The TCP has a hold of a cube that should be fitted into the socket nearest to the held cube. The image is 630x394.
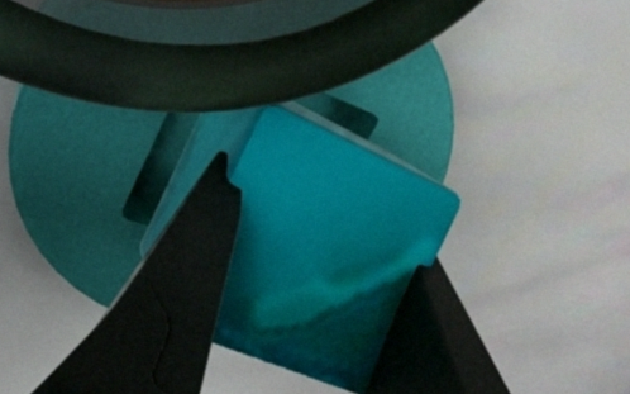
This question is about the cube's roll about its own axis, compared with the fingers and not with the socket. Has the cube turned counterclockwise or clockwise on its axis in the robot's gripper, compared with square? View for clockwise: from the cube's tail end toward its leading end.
clockwise

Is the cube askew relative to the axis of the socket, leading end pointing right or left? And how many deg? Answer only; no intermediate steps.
left, 9°

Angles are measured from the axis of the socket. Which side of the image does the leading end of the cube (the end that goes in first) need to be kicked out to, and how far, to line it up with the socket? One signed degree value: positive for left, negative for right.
-9°

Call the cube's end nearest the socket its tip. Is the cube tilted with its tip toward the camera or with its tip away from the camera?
It's tilted 19° with its tip away from the camera.

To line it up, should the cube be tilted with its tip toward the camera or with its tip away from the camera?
Tilt it 19° with its tip toward the camera.

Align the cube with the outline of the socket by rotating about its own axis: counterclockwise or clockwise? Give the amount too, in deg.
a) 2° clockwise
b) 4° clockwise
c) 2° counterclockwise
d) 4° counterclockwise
d

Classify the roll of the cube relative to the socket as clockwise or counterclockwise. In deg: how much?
clockwise, 4°

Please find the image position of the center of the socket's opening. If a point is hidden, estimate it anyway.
(249, 165)

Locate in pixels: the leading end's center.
(264, 196)

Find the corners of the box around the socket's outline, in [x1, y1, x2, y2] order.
[112, 40, 381, 267]

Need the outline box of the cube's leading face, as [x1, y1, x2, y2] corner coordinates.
[129, 64, 387, 317]

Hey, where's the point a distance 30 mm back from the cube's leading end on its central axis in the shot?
(307, 233)

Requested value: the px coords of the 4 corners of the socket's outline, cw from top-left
(202, 40), (381, 117), (288, 267), (112, 215)

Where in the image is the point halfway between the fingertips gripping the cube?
(303, 210)

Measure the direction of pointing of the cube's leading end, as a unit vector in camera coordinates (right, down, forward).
[-0.37, -0.17, 0.91]

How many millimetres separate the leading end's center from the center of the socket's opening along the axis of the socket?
13.3 mm

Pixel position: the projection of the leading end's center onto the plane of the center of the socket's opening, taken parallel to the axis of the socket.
(253, 163)

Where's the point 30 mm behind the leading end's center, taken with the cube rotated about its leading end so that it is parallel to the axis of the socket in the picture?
(296, 291)
